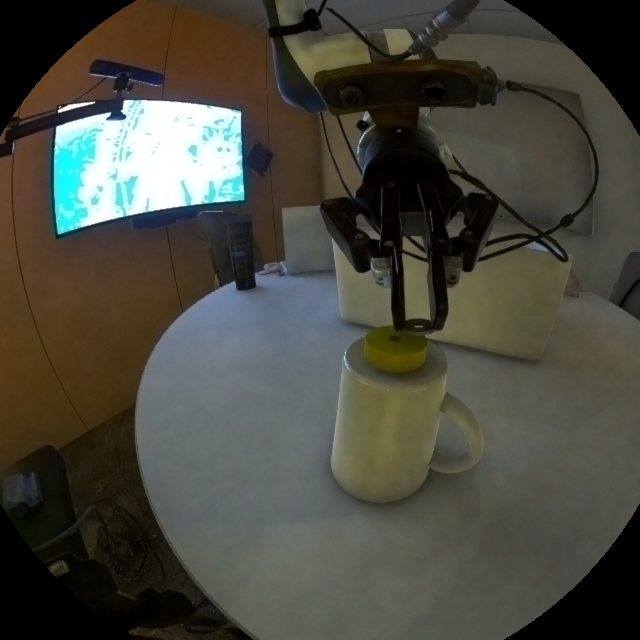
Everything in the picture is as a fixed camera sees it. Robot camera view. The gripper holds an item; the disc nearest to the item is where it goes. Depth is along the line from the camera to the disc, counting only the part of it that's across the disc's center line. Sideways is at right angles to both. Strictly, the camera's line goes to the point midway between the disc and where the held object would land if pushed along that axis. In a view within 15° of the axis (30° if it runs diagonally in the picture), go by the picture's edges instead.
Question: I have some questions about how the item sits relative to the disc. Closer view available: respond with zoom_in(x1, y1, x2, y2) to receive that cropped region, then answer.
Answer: zoom_in(350, 260, 510, 420)
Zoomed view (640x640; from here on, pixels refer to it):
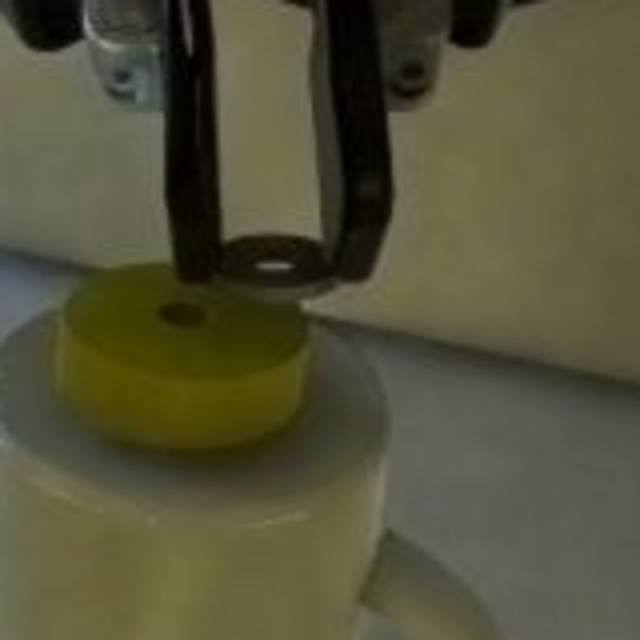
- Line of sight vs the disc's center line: 63°
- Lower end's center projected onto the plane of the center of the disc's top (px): [267, 327]

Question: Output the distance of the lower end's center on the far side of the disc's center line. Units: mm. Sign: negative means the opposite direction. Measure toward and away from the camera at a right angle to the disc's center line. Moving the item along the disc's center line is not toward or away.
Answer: -1.5
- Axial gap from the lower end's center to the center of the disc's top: 8.3 mm
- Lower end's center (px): [274, 272]

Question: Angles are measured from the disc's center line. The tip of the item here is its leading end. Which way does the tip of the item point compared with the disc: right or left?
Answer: Right

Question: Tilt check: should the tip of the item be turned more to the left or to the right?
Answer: left
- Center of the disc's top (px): [185, 313]

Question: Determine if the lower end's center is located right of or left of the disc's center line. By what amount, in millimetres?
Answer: Right, 11.8 mm
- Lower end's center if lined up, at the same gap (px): [190, 260]
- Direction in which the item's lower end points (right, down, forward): [0.12, 0.93, 0.35]
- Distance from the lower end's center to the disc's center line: 11.9 mm
